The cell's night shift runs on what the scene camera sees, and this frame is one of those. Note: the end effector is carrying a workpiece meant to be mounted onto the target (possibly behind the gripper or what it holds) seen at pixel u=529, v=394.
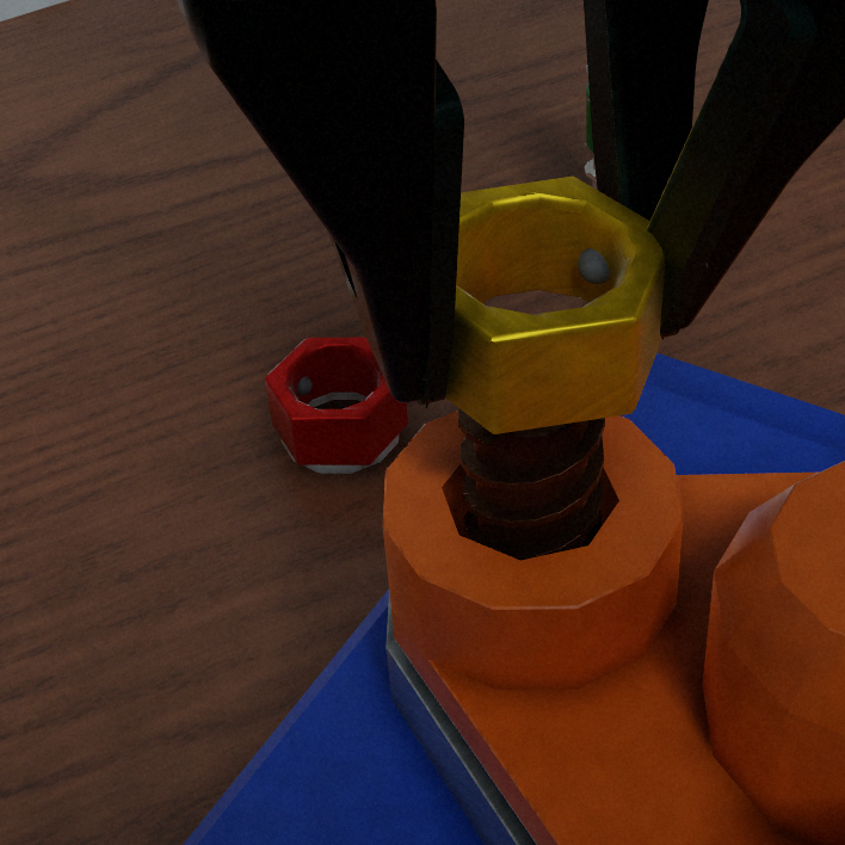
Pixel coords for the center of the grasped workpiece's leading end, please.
x=535, y=349
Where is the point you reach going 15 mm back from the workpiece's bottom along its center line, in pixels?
x=535, y=257
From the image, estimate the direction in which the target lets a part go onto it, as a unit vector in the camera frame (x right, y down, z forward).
[0.11, 0.75, 0.65]
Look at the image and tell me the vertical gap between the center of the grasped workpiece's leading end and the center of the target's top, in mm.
12.9 mm
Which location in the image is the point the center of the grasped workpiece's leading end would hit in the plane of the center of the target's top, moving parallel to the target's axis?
x=536, y=421
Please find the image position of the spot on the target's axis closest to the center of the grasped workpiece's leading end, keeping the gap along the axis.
x=528, y=322
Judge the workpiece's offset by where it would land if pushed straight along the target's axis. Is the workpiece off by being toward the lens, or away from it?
Toward the lens, 5.3 mm.
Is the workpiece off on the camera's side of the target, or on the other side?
the camera's side
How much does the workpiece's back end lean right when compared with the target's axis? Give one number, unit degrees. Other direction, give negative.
1
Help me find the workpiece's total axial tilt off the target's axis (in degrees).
1°
